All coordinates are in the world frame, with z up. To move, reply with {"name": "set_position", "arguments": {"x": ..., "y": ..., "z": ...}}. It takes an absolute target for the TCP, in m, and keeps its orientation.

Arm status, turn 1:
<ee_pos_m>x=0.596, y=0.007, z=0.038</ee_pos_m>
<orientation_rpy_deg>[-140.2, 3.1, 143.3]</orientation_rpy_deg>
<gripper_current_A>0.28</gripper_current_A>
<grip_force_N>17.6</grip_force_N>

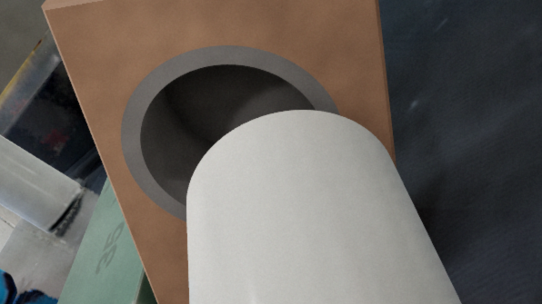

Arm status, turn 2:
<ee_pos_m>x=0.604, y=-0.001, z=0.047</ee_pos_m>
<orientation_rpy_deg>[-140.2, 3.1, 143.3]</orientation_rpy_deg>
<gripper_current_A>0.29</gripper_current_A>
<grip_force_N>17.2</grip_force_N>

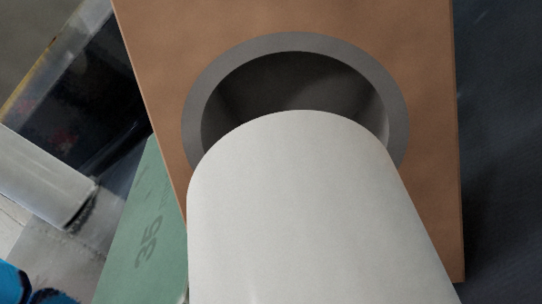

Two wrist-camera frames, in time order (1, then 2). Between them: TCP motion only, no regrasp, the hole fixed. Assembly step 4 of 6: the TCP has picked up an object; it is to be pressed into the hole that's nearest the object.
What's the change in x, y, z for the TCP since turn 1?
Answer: x=0.008, y=-0.008, z=0.009
